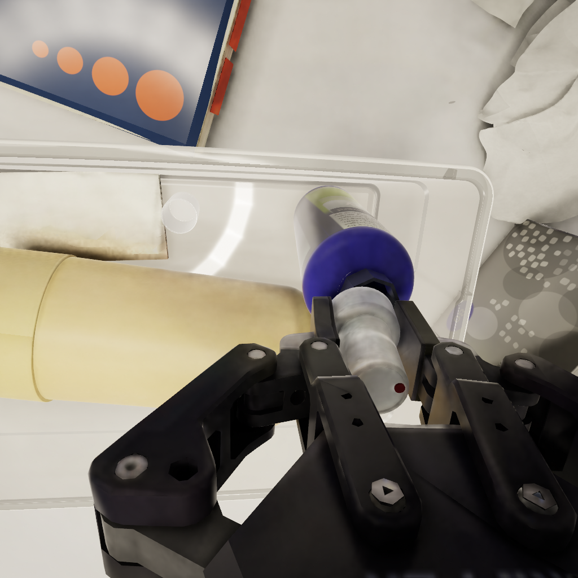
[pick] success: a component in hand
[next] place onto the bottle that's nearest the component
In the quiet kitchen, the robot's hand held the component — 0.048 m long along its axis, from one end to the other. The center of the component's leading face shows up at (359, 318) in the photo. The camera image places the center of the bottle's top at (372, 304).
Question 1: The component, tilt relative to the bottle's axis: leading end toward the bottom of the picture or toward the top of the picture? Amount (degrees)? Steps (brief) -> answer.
Leading end at (359, 318)
30 mm back along its center line: (373, 358)
If it were straight, that would be at (382, 355)
The difference has a component of 2.5 px toward the bottom of the picture
At about 2.62 px/mm, that's 2.5 / 2.62 = 1.0 mm
Its rear end leans asin(1.0 / 30) = 2° that way, so its leading end points toward the top of the picture
Answer: up, 2°

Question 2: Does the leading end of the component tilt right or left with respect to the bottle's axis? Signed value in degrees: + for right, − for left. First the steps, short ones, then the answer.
Leading end at (359, 318)
30 mm back along its center line: (373, 358)
If it were straight, that would be at (382, 355)
The difference has a component of 9.3 px left
At about 2.9 px/mm, that's 9.3 / 2.9 = 3.2 mm
Its rear end leans asin(3.2 / 30) = 6° that way, so its leading end points right
Answer: 6

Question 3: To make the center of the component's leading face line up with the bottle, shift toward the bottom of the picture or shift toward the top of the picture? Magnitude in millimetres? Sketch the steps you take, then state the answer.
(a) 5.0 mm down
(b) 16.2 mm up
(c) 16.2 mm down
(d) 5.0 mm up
Leading end at (359, 318), bottle at (372, 304)
Gap along the axis ≈ 2.1 mm
Pushed straight on, it lands at (357, 316)
Its miss has a component of 11.4 px toward the bottom of the picture
Scale that way ≈ 2.28 px/mm
Offset = 11.4 / 2.28 = 5.0 mm
Answer: d
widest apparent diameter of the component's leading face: 71 px
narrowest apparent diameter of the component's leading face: 62 px
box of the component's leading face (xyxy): [324, 286, 394, 348]
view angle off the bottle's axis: 29°
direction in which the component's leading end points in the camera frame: [-0.01, -0.39, 0.92]
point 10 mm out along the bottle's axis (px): (380, 314)
